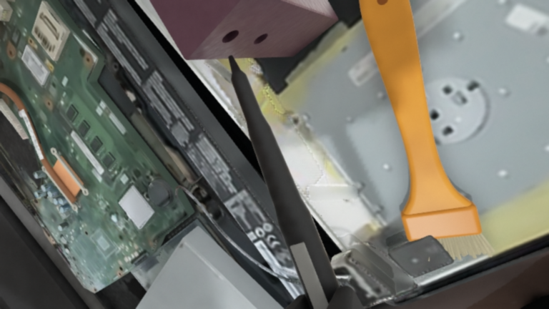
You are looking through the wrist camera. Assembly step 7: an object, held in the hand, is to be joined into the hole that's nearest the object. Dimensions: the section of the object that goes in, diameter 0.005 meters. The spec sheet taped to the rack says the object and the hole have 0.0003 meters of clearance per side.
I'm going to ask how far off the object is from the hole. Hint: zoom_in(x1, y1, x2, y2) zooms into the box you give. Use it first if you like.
zoom_in(170, 20, 310, 160)
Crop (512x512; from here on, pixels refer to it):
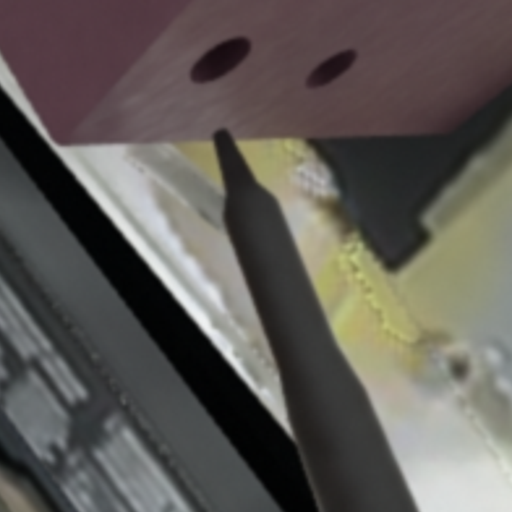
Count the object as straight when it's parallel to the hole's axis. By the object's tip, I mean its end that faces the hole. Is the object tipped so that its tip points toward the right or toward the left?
Its tip points toward the right.
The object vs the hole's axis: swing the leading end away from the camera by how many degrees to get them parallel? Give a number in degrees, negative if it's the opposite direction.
-9
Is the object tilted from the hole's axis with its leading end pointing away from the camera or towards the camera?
Away
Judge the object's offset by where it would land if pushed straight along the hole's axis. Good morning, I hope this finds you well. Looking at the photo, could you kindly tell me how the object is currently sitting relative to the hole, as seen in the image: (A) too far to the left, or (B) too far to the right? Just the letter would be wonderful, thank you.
A
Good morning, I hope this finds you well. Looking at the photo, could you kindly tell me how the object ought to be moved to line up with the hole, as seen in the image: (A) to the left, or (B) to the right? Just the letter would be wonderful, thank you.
B
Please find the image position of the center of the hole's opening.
[220, 60]
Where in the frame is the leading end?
[220, 133]
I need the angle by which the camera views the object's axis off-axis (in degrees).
62
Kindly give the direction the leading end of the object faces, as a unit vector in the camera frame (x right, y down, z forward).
[-0.37, -0.92, 0.12]
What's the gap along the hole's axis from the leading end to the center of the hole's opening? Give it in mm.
4.9 mm
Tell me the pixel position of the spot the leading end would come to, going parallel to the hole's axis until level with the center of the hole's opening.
[189, 81]
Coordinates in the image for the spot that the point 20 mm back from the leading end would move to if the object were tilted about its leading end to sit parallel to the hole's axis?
[347, 347]
